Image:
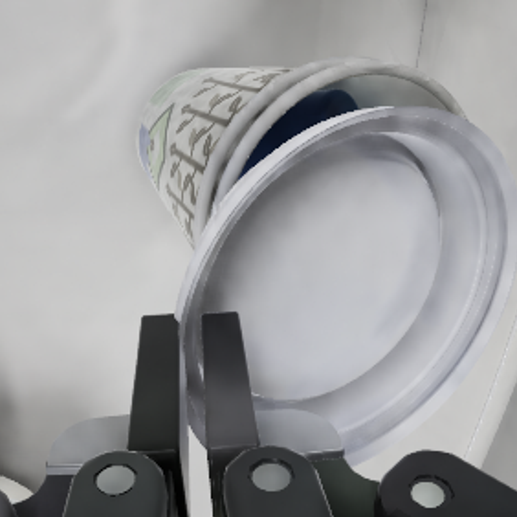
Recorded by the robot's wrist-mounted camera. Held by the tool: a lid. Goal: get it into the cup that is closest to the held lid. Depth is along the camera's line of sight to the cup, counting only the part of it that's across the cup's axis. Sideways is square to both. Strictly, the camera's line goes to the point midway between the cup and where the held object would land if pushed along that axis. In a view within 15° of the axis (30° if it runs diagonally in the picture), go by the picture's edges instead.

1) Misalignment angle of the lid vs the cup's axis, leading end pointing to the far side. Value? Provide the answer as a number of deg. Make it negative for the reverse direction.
-1

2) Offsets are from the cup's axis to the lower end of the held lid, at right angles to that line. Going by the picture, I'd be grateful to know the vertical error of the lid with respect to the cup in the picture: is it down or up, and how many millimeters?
Down, 16 mm

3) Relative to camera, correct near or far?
Far

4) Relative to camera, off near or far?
Near
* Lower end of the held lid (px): x=328, y=278
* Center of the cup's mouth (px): x=367, y=230
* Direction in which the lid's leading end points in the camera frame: [-0.47, -0.49, 0.73]
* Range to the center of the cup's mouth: 15.2 cm

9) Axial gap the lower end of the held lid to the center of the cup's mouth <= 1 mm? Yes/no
No
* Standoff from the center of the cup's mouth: 12 mm
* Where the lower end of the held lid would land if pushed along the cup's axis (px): x=304, y=259
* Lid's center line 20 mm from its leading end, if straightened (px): x=378, y=318
